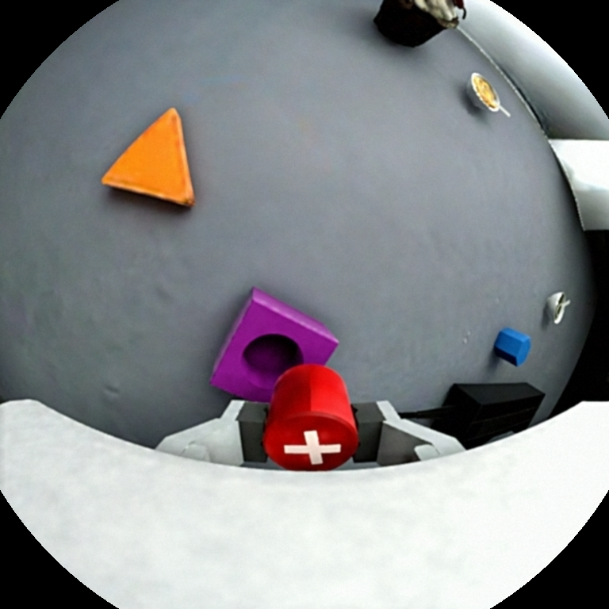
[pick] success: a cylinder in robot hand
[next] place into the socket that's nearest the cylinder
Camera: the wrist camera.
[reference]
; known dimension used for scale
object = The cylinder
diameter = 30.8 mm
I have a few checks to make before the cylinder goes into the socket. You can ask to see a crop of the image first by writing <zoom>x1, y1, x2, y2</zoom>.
<zoom>170, 320, 380, 530</zoom>
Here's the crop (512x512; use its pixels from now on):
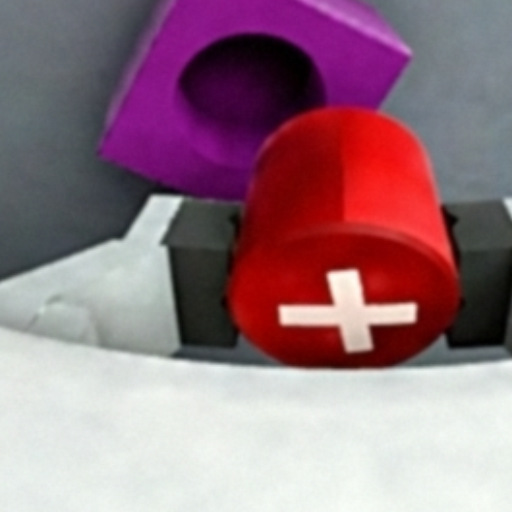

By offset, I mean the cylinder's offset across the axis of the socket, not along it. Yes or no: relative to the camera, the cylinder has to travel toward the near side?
Yes

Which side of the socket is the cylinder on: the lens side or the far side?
the far side

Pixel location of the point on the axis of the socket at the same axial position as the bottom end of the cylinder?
(263, 173)

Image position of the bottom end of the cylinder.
(341, 182)

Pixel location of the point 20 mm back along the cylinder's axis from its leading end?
(342, 259)

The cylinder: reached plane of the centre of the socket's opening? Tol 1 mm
no

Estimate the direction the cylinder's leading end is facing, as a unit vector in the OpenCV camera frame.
[0.01, -0.25, 0.97]

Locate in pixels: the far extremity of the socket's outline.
(269, 165)

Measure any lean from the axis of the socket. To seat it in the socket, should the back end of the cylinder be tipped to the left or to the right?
right

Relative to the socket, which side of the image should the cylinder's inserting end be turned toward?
Left

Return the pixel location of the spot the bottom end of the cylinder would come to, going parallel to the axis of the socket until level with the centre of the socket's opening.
(315, 114)

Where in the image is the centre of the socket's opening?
(250, 104)

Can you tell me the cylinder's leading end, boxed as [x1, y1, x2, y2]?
[252, 105, 430, 246]

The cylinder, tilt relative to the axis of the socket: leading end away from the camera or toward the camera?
away

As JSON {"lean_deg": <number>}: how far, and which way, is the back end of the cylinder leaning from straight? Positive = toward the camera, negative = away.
{"lean_deg": 3}

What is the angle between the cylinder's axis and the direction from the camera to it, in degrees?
36
